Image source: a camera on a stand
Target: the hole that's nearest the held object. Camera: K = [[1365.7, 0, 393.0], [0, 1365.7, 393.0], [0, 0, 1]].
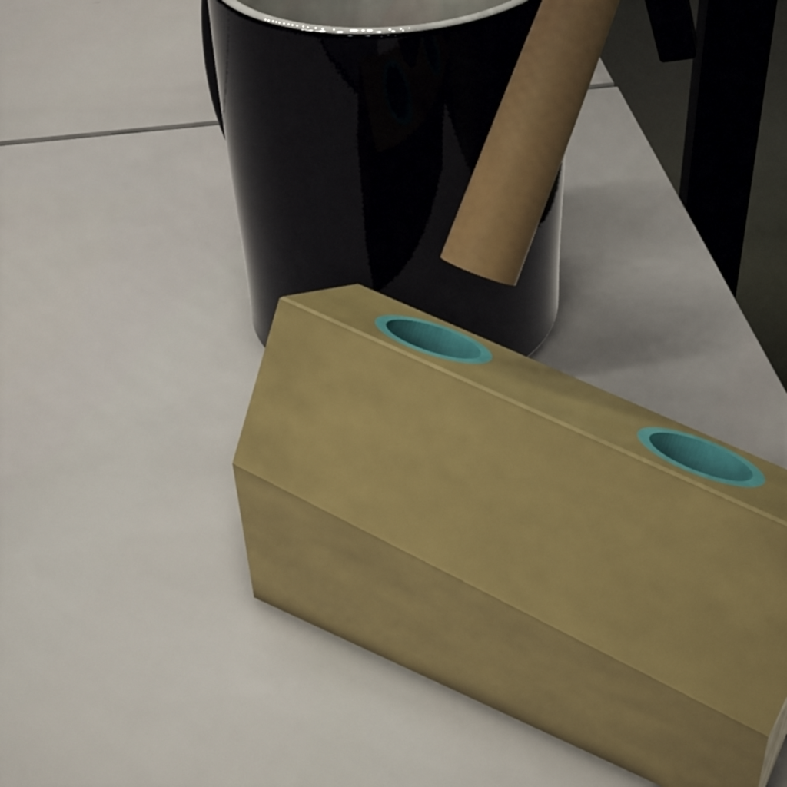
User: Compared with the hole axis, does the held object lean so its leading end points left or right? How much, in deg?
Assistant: left, 3°

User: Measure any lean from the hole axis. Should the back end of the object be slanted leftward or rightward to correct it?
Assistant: It should be slanted leftward.

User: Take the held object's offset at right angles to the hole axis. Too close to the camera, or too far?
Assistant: Too close.

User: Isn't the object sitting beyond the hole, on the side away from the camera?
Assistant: No

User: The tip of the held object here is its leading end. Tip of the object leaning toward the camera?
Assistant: Yes

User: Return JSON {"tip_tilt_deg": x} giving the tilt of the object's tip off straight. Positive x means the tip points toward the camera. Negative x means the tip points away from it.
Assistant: {"tip_tilt_deg": 6}

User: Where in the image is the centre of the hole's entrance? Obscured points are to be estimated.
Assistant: [433, 338]

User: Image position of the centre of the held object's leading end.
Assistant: [478, 270]

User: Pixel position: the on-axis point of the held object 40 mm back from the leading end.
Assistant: [558, 59]

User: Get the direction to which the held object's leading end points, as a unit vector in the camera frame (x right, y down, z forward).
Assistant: [-0.34, 0.92, 0.20]

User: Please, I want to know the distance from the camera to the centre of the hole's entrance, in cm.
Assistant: 25.8 cm

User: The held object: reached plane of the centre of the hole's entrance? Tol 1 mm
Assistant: no

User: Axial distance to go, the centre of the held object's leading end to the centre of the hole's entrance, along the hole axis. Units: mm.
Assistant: 15.5 mm

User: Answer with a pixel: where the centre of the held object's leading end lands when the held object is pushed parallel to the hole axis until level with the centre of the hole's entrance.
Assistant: [452, 348]

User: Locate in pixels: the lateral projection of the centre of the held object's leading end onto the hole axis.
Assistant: [458, 261]

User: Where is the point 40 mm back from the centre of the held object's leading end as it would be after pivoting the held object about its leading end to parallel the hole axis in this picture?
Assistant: [548, 56]
